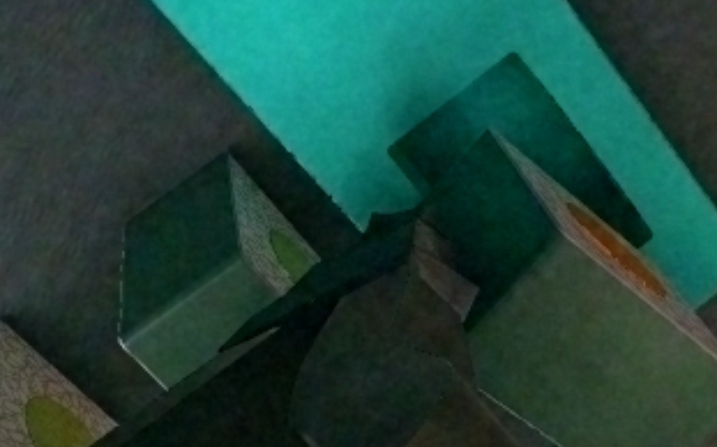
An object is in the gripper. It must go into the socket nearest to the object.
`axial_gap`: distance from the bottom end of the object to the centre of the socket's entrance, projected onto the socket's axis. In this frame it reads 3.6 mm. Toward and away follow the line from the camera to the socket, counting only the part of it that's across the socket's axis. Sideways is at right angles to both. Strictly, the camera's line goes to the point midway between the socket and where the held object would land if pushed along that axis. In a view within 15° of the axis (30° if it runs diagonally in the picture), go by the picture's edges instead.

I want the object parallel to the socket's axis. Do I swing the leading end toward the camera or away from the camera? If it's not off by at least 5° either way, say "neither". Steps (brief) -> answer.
If it were straight, the object would be seen about 30° from end-on
It's seen about 30° from end-on
Its rear end leans 30 - 30 = 0°
=> neither

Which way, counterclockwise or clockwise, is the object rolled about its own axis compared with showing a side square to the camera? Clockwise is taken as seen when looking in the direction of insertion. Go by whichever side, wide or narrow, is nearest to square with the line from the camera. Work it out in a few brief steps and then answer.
Across its leading end, its midline runs from [480, 299] to [575, 197]
Square to the camera, that would run from [467, 285] to [588, 211]
So it's rolled about 18° counterclockwise
=> counterclockwise

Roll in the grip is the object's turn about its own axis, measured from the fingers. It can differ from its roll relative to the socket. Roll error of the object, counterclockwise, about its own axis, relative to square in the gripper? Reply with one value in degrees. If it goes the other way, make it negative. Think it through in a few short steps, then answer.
Across its leading end, its midline runs from [480, 299] to [575, 197]
Square in the fingers, that would run from [470, 289] to [585, 207]
So it's rolled about 13° counterclockwise
=> 13

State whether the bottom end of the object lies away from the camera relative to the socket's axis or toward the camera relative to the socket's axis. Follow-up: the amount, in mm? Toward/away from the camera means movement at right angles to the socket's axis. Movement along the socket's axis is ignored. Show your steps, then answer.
Leading end at [527, 248], socket at [525, 194]
Gap along the axis ≈ 3.6 mm
Pushed straight in, it lands at [521, 238]
Its miss has a component of 35.0 px away from the camera
Scale that way ≈ 5.86 px/mm
Offset = 35.0 / 5.86 = 6.0 mm
=> away, 6.0 mm

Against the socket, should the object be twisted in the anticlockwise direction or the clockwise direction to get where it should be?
clockwise

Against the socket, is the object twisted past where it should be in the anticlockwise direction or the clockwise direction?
anticlockwise

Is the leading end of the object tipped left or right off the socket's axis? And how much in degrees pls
left, 1°

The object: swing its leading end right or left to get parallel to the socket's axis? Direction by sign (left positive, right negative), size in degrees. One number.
-1

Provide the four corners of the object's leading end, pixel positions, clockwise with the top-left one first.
[487, 123], [657, 264], [564, 362], [390, 230]

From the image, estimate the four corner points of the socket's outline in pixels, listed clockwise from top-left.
[382, 151], [515, 48], [657, 234], [535, 327]

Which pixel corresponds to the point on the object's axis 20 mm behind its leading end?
[567, 312]

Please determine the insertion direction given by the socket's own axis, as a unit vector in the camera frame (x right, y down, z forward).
[-0.22, -0.35, 0.91]

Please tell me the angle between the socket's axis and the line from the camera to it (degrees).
28°

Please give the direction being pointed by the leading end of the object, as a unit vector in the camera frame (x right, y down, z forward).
[-0.23, -0.34, 0.91]

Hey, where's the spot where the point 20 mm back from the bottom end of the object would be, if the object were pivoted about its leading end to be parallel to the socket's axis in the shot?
[566, 314]
